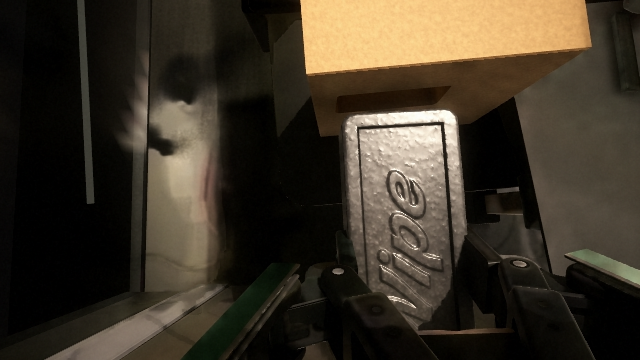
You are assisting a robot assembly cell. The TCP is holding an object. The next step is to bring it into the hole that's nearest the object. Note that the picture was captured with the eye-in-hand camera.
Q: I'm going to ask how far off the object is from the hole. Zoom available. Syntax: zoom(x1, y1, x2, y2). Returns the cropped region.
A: zoom(200, 10, 550, 360)
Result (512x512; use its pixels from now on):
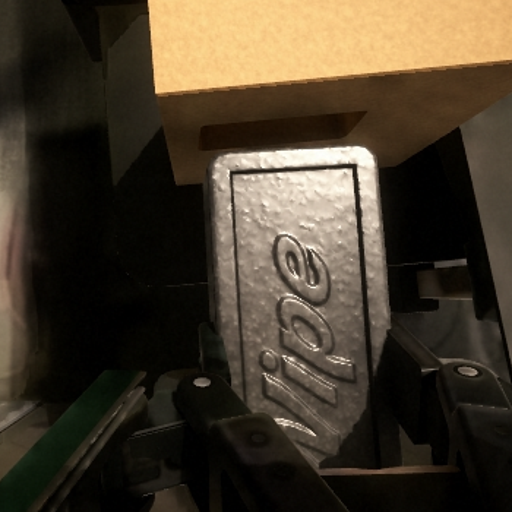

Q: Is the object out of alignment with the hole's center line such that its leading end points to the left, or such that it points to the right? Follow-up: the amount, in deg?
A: 1.5° right

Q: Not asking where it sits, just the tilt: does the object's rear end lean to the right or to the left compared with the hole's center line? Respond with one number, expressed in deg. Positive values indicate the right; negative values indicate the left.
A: -1.5

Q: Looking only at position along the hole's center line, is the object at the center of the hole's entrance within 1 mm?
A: No

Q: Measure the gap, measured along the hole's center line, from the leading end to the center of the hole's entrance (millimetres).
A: 9

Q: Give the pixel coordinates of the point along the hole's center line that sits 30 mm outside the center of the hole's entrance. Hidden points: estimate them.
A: [285, 222]

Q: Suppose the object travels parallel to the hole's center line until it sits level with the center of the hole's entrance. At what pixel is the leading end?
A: [279, 128]

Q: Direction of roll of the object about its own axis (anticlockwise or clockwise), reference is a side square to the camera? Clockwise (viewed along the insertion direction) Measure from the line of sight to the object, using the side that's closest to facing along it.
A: Clockwise

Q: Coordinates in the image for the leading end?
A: [282, 155]

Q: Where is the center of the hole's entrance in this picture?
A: [276, 132]

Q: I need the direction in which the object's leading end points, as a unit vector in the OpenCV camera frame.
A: [-0.05, -0.99, 0.10]

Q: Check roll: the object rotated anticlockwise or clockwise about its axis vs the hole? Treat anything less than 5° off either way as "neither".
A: neither

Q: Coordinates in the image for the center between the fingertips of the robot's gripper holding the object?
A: [293, 342]

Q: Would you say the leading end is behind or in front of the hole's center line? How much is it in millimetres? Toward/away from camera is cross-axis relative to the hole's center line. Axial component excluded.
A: 4 mm in front

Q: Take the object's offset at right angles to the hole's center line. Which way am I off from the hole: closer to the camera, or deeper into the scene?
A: Closer to the camera.

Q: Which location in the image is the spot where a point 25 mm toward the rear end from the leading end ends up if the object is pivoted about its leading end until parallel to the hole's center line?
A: [289, 232]

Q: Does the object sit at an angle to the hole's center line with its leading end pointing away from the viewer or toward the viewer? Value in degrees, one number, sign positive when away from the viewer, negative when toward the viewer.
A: 1.1

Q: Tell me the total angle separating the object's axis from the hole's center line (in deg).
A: 1.9
